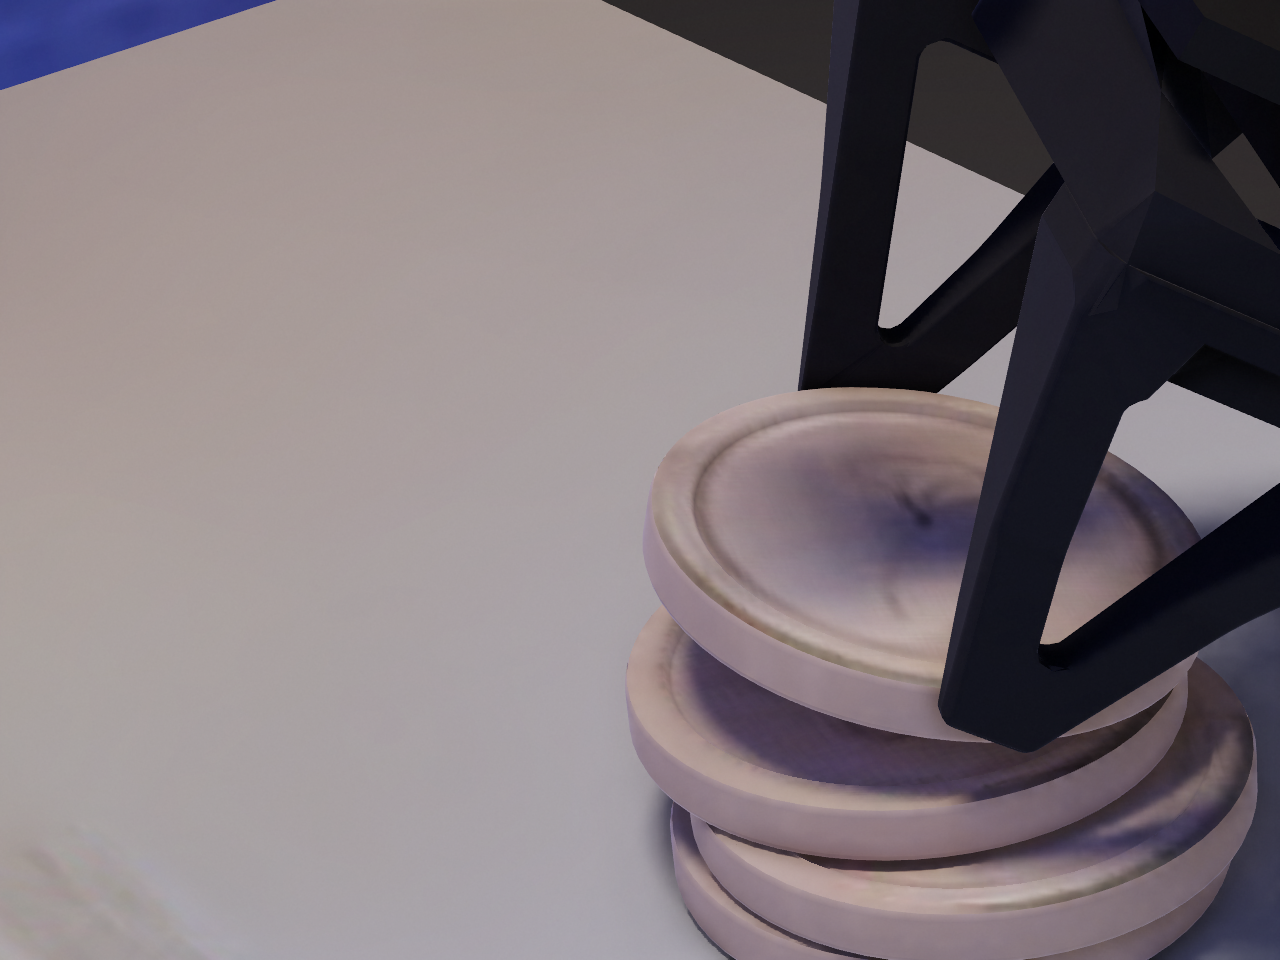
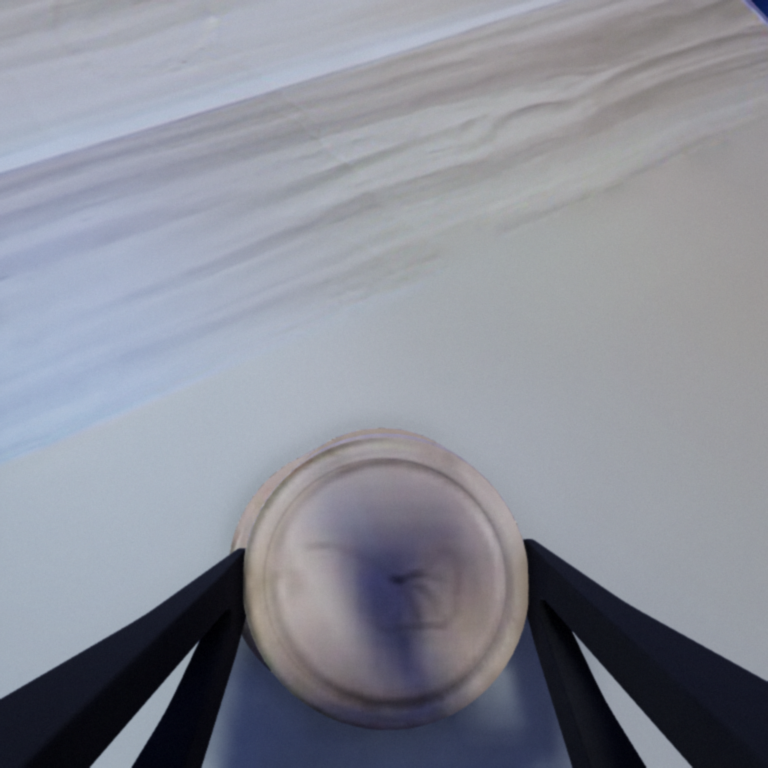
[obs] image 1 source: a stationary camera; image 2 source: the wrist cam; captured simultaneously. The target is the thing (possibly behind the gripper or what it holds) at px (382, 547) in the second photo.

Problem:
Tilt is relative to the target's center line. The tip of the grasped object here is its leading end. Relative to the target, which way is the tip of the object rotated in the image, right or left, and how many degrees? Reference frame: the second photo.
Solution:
Right, 4 degrees
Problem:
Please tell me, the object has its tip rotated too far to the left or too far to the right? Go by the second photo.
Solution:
Too far to the right.
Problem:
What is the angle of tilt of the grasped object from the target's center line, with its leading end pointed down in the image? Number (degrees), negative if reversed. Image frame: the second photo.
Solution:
-12
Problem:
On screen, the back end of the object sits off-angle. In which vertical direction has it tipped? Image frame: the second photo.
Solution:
Down
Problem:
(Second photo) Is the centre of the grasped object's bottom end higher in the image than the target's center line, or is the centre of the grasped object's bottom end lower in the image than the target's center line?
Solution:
Lower
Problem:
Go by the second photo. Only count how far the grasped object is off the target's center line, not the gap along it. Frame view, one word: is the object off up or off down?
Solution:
down
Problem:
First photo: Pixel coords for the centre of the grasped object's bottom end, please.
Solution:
(921, 581)
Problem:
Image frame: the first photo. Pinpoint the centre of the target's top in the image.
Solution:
(902, 651)
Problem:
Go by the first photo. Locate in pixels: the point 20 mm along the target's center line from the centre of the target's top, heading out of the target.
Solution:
(893, 528)
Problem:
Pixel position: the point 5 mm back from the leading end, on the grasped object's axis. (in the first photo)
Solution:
(927, 551)
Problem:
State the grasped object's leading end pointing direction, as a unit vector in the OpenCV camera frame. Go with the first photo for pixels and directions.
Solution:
[-0.13, 0.85, 0.51]
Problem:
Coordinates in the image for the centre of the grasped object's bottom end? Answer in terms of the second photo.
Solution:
(385, 567)
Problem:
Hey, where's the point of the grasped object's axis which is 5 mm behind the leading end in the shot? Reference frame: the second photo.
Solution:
(384, 575)
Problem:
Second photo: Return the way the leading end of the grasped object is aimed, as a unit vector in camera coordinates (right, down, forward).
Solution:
[0.02, 0.04, 1.00]
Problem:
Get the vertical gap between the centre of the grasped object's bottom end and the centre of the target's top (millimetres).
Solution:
10.7 mm
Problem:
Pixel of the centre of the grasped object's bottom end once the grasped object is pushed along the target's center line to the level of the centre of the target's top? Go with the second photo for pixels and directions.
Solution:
(383, 559)
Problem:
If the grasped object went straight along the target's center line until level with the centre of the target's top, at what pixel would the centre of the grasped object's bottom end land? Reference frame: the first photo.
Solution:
(926, 646)
